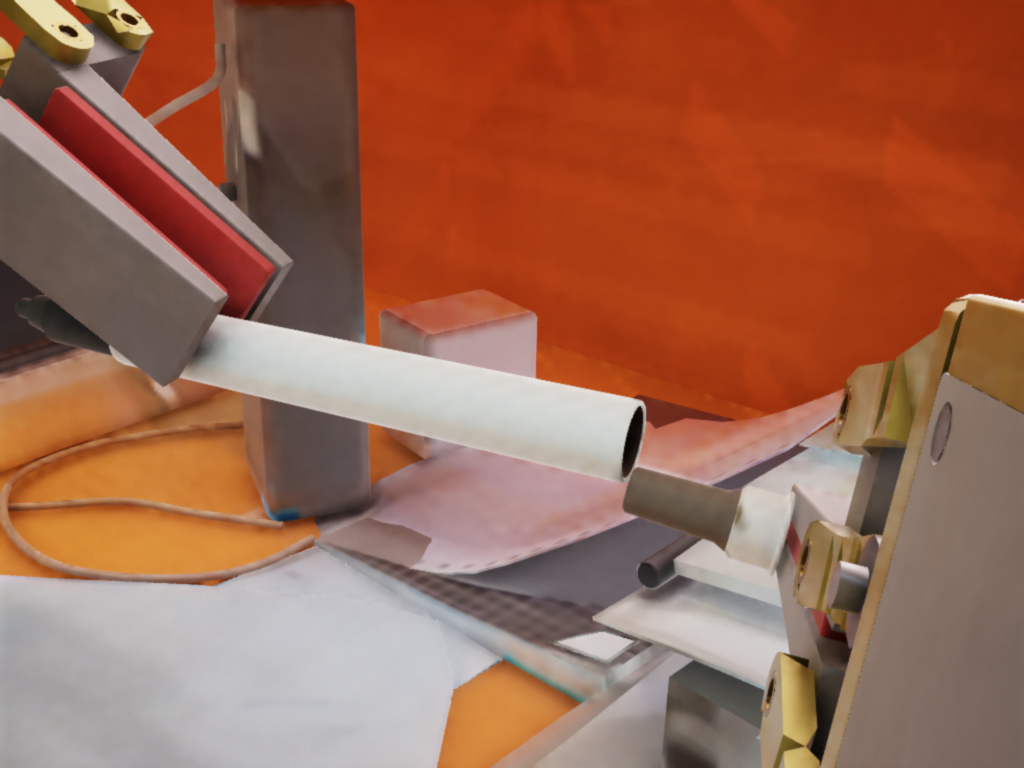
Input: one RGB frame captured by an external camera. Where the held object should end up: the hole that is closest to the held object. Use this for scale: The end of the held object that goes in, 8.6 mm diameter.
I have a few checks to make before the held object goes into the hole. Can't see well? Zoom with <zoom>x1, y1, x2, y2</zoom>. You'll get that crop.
<zoom>570, 370, 860, 660</zoom>
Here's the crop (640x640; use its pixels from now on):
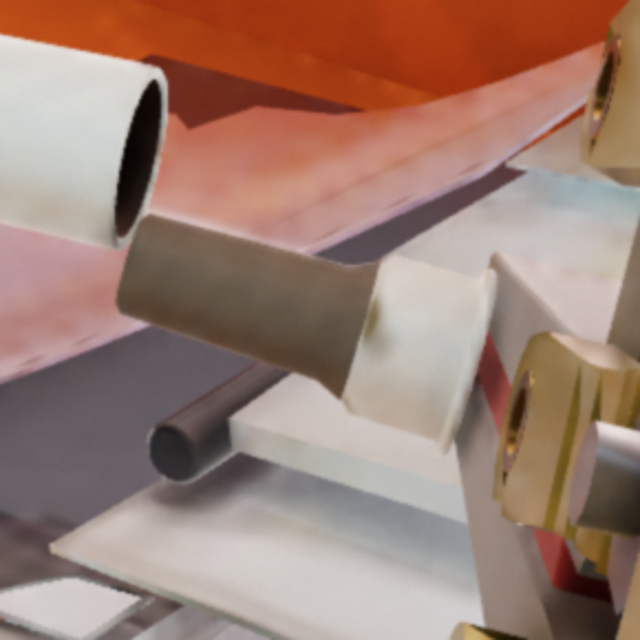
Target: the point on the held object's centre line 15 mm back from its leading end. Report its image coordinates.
(313, 317)
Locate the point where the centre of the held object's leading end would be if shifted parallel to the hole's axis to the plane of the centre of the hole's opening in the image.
(111, 257)
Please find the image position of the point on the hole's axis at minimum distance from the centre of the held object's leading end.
(155, 162)
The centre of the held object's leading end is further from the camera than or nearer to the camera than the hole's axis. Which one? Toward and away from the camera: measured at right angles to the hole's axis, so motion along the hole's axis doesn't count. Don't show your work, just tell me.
nearer
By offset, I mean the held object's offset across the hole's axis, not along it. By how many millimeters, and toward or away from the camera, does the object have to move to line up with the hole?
2 mm away from the camera.
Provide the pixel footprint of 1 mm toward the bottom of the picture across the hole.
12.6
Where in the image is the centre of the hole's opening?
(139, 159)
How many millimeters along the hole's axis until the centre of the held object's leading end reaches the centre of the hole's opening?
1 mm
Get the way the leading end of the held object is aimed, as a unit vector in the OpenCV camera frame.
[-0.95, -0.28, 0.17]
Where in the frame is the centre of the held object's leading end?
(127, 261)
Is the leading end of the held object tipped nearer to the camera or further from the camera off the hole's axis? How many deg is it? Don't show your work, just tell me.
nearer, 9.4 degrees
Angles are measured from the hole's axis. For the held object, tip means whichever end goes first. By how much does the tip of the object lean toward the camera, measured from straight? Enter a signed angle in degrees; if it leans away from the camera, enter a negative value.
9.4°
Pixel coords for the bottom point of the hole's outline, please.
(122, 239)
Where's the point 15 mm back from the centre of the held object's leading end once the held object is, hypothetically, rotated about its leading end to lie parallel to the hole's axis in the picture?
(314, 303)
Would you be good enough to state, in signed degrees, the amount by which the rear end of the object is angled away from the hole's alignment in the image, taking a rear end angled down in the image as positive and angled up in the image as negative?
+4.2°
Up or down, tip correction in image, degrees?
Down 4.2°
